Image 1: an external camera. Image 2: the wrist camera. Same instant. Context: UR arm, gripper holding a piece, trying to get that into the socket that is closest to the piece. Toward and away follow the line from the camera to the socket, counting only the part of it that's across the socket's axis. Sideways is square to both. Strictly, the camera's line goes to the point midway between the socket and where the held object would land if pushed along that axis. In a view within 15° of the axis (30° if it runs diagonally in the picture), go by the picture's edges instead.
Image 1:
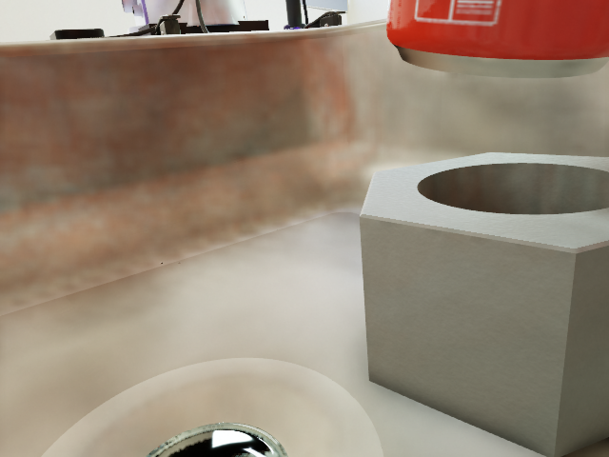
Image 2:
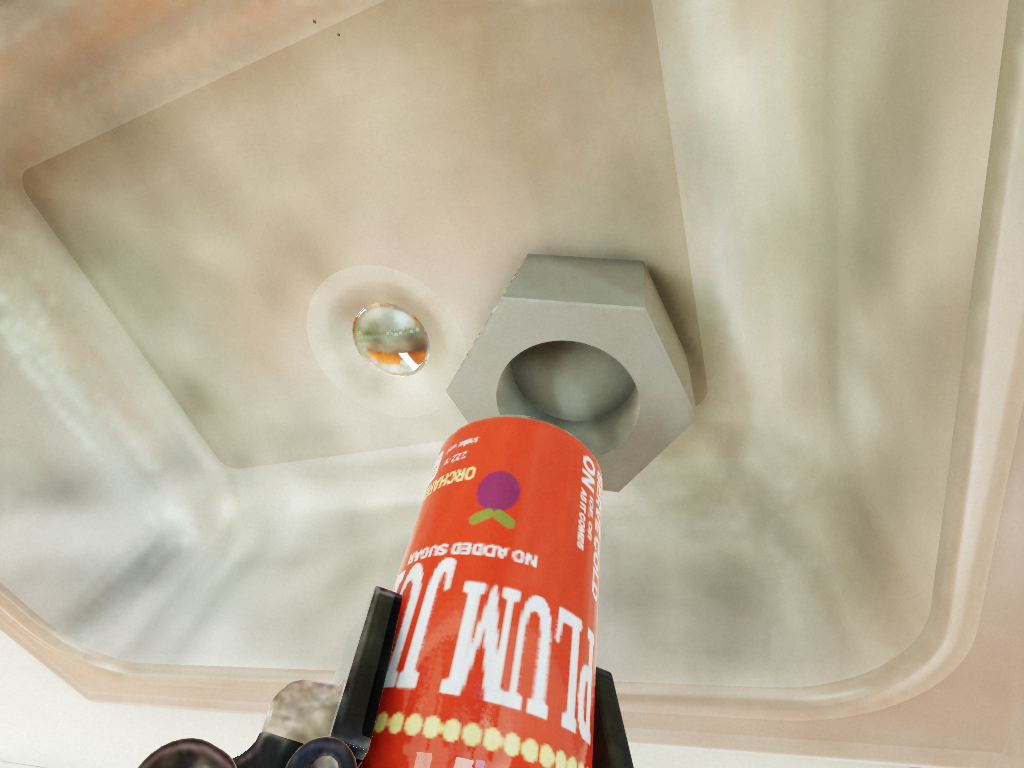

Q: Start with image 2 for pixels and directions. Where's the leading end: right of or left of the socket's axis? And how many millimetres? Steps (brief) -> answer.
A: Leading end at (521, 460), socket at (565, 404)
Gap along the axis ≈ 35.1 mm
Pushed straight in, it lands at (537, 405)
Its miss has a component of 27.4 px left
Scale that way ≈ 2.45 px/mm
Offset = 27.4 / 2.45 = 11.2 mm
Answer: 11.2 mm left
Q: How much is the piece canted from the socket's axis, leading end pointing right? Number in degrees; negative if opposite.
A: -4
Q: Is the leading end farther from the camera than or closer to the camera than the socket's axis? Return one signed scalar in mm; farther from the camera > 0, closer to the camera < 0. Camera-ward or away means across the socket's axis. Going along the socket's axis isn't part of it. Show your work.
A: Image 2: leading end at (521, 460), socket at (565, 404)
Image 1: leading end at (494, 61), socket at (518, 183)
Let g be the gap along the axis, d the offset away from image 2's camera, and s the offset to the right in image 2
s ≈ -11.2 mm
In image 2 it looks 22.6 mm out along the axis: 0.57 g + 0.82 d + 0.04 s = 22.6
In image 1 it looks 31.6 mm out along the axis: 0.97 g - 0.21 d + 0.14 s = 31.6
Solving: g = 35.0 mm, d = 3.8 mm
Answer: 3.8
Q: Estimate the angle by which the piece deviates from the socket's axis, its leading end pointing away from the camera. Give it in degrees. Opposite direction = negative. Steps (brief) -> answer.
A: Leading end at (521, 460)
50 mm back along its center line: (496, 599)
If it were straight, that would be at (487, 579)
The difference has a component of 20.1 px farther from the camera
At about 2.18 px/mm, that's 20.1 / 2.18 = 9.2 mm
Its back end leans asin(9.2 / 50) = 11° that way, so its leading end points closer to the camera
Answer: -11
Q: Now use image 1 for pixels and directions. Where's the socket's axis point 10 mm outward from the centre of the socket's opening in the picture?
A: (520, 150)
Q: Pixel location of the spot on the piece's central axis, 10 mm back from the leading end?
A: (502, 19)
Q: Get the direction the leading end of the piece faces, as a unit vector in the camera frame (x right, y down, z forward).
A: [0.00, 0.87, 0.49]
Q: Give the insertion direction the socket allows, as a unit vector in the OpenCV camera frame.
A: [0.10, 0.94, 0.33]
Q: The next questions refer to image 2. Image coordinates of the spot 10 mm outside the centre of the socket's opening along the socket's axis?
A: (563, 418)
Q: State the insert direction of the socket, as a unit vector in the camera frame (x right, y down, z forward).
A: [0.20, -0.52, 0.83]
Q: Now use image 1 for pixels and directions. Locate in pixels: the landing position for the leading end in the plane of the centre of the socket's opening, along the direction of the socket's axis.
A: (489, 191)
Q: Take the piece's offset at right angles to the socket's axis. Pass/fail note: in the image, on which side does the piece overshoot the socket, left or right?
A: Left
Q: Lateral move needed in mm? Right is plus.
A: 7.6 mm
